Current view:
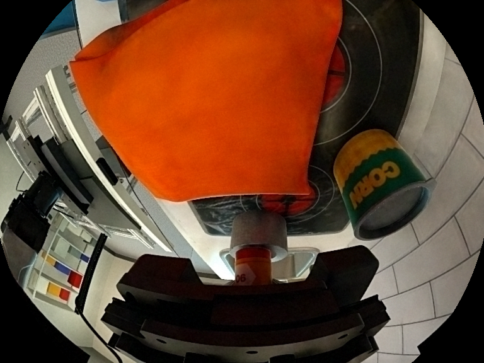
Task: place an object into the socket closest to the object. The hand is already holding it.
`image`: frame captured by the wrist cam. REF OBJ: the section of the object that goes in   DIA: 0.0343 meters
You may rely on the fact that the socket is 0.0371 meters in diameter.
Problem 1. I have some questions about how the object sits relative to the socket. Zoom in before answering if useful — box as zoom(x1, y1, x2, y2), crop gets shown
zoom(200, 200, 300, 300)
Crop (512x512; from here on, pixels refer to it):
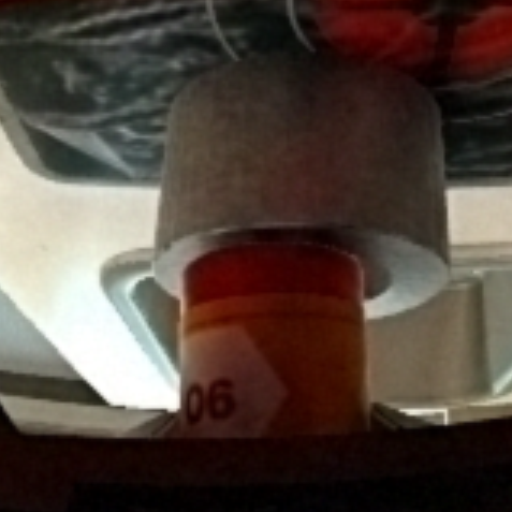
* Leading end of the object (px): [271, 268]
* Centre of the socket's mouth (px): [300, 283]
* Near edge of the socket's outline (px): [303, 249]
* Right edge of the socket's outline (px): [392, 283]
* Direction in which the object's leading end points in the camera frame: [0.00, -0.73, 0.68]
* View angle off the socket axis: 70 degrees
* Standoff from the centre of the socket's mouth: 1 mm
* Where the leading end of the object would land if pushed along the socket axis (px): [271, 260]

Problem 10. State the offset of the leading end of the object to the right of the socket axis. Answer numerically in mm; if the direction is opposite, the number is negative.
-6

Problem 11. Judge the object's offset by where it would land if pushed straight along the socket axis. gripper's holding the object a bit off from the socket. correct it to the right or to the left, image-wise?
to the right

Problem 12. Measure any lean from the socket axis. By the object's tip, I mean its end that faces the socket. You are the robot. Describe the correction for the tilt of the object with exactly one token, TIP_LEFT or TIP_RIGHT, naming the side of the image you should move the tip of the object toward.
TIP_RIGHT

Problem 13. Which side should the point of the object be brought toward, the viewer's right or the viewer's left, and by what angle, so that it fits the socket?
The viewer's right, 4°

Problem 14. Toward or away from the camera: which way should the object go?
Away from the camera

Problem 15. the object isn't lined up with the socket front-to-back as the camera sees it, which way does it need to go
back, away from the camera

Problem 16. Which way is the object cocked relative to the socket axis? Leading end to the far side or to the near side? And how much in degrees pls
Near side, 1 degree
